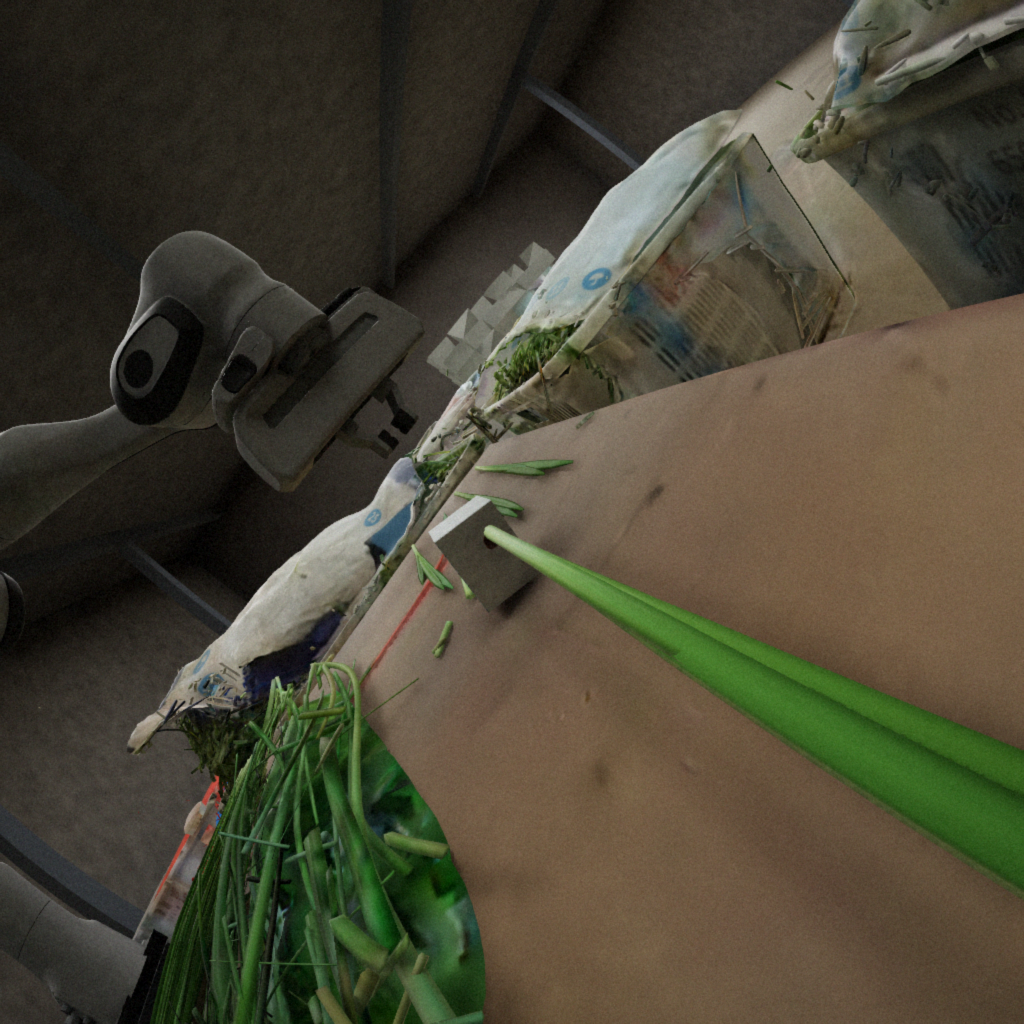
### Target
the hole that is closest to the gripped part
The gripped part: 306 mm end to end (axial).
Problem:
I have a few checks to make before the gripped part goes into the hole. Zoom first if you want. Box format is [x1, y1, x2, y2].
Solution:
[430, 490, 530, 590]
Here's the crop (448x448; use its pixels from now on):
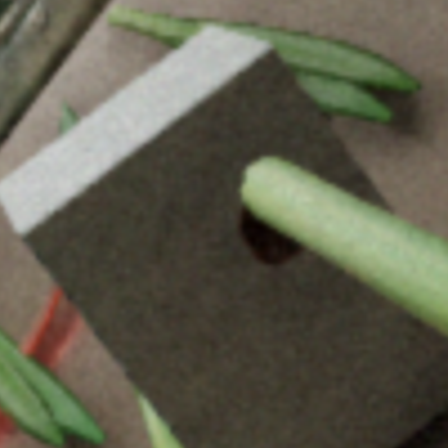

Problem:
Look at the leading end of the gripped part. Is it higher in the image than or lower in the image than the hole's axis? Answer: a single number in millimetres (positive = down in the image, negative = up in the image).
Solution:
-5

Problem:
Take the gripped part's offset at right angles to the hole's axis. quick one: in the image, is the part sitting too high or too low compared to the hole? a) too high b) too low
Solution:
a
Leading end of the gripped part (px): [264, 185]
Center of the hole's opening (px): [277, 220]
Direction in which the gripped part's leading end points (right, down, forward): [-0.24, -0.08, 0.97]
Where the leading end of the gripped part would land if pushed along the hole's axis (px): [235, 167]
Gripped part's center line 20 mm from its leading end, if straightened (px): [318, 219]
